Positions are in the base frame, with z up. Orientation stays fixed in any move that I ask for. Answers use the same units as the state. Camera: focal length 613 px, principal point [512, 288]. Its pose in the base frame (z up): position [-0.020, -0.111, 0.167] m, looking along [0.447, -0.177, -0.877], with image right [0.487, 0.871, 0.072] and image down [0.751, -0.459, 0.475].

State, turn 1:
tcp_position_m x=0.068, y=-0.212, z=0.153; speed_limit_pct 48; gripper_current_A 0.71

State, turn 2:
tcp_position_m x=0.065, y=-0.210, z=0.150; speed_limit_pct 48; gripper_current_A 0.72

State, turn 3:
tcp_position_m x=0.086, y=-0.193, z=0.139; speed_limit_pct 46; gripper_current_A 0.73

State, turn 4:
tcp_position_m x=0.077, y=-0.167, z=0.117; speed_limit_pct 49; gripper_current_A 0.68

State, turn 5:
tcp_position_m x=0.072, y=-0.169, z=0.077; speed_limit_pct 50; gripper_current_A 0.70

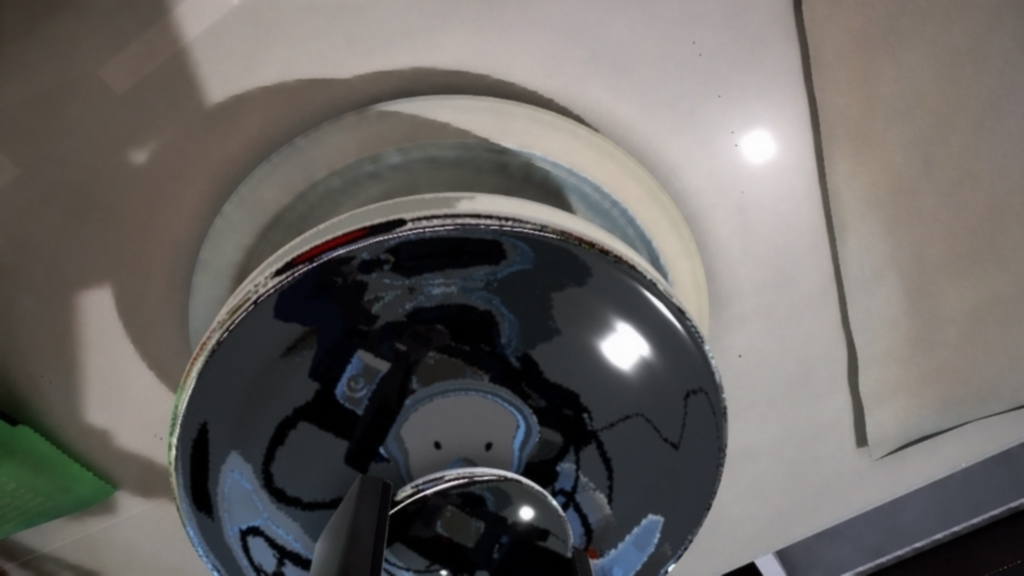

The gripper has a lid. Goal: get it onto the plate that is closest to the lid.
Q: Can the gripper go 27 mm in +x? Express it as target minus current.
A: x=0.027, y=0.000, z=0.000

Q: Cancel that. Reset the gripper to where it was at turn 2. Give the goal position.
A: x=0.065, y=-0.210, z=0.150

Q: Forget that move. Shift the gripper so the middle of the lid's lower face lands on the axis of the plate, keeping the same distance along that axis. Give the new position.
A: x=0.069, y=-0.169, z=0.077
